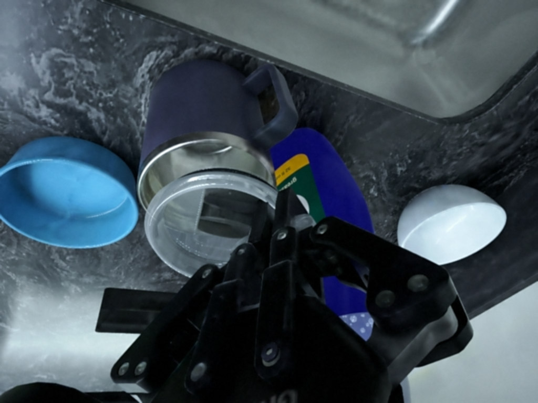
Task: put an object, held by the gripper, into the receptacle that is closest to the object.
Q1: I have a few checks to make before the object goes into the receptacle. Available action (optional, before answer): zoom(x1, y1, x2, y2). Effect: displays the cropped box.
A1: zoom(100, 30, 350, 280)
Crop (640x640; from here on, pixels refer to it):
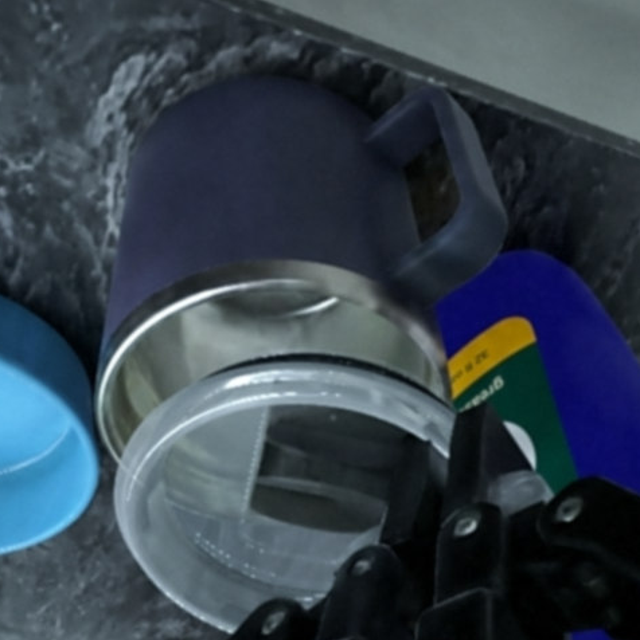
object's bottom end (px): [319, 480]
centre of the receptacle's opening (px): [280, 420]
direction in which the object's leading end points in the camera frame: [0.00, -0.65, 0.76]
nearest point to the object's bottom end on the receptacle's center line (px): [282, 488]
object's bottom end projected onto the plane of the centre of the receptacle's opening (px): [314, 413]

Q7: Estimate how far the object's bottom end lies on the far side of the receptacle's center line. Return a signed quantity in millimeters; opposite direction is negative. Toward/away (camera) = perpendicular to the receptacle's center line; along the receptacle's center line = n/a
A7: -2.1

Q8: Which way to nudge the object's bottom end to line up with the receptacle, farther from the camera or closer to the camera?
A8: farther

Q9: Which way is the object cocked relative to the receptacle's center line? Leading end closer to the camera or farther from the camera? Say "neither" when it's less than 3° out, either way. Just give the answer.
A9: farther
